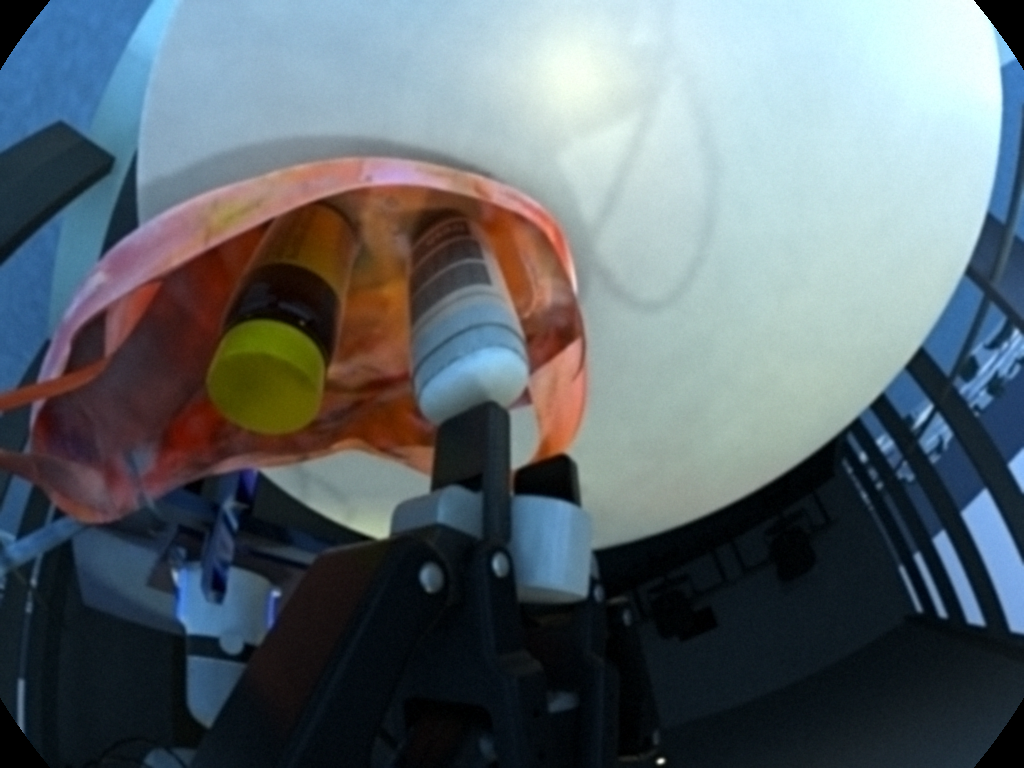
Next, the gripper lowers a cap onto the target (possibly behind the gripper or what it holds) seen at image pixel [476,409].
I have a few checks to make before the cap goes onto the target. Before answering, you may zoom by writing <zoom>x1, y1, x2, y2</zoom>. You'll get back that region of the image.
<zoom>430, 340, 670, 580</zoom>
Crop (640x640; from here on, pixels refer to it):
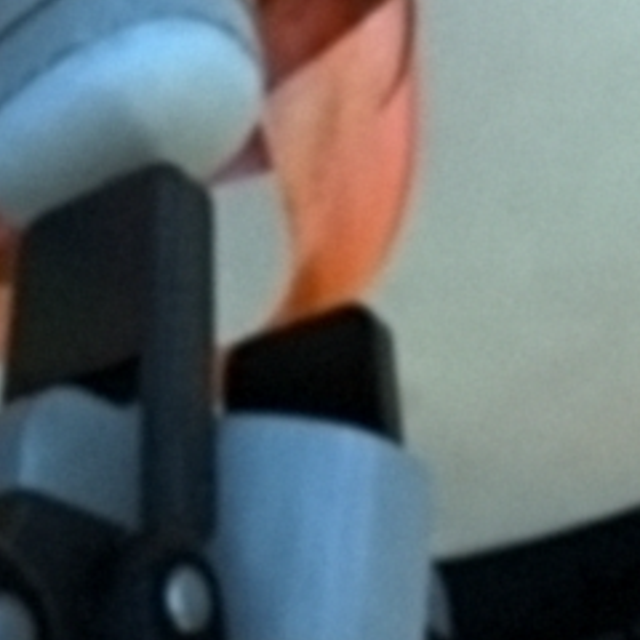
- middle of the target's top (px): (124, 186)
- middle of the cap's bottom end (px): (219, 476)
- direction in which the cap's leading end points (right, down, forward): [0.13, -0.80, 0.58]
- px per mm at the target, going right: 8.4
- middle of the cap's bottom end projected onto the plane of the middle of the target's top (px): (155, 190)
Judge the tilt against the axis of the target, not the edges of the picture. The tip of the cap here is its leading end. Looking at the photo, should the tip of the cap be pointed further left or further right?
It should be pointed further left.
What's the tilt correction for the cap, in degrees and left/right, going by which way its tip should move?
19° left
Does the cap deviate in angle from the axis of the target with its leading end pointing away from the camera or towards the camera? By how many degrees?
6° towards
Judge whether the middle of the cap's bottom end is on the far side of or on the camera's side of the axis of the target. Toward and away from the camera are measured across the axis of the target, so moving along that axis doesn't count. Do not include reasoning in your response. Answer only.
far side
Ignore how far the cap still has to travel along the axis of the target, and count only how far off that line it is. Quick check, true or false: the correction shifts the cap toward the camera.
True
